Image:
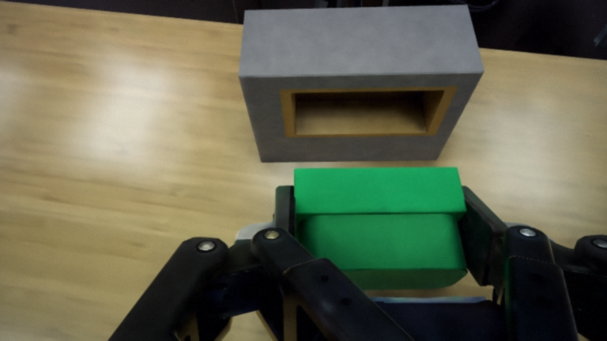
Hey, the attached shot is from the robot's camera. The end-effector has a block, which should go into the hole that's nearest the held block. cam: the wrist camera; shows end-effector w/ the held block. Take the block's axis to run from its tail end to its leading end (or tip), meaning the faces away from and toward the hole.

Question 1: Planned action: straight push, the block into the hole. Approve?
No. Swing the block's tail end 2° farther from the camera, pivoting on its leading end. Twist it 3° counterclockwise, as seen from its tail end. Then slide it straight in.
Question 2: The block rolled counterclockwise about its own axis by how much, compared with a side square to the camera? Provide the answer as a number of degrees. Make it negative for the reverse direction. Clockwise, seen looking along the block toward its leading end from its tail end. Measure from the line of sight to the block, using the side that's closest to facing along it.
-12
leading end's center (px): (370,186)
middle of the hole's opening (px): (363,114)
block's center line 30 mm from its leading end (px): (377,256)
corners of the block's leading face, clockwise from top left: (293,168), (458,166), (434,202), (294,203)
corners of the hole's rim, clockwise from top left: (290,92), (445,90), (426,132), (294,134)
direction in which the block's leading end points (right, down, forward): [-0.02, -0.86, 0.50]
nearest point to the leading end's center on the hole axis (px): (369,186)
